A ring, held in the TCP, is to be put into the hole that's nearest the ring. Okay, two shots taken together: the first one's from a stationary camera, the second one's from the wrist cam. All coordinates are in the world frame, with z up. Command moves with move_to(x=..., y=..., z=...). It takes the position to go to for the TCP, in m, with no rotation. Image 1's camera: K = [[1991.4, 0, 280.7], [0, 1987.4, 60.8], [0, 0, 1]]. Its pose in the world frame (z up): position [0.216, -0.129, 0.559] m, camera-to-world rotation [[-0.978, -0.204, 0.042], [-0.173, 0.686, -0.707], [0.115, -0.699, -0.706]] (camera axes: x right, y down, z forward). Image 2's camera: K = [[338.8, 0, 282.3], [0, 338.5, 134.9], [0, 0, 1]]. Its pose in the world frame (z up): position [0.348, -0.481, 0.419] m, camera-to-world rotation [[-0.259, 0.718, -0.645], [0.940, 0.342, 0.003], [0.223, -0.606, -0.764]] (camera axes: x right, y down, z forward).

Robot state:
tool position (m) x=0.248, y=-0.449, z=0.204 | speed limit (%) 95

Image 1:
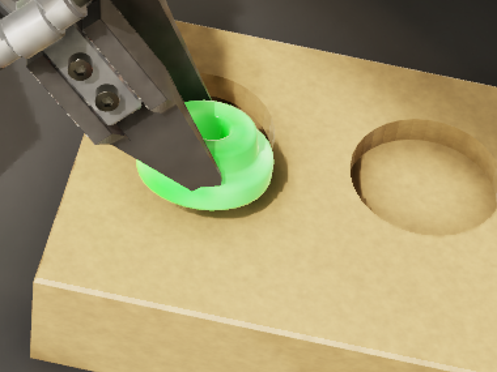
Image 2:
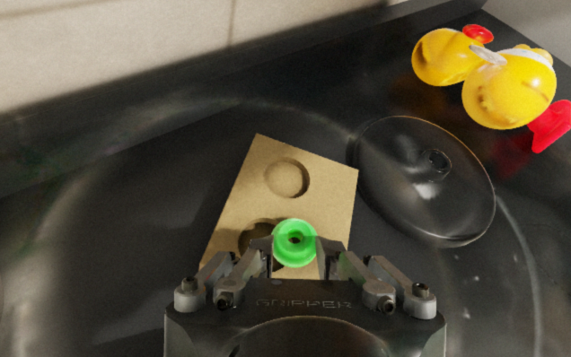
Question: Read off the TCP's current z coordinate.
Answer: 0.204 m

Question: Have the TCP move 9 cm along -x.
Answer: move_to(x=0.158, y=-0.449, z=0.204)

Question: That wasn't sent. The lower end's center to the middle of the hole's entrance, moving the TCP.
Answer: move_to(x=0.253, y=-0.467, z=0.199)
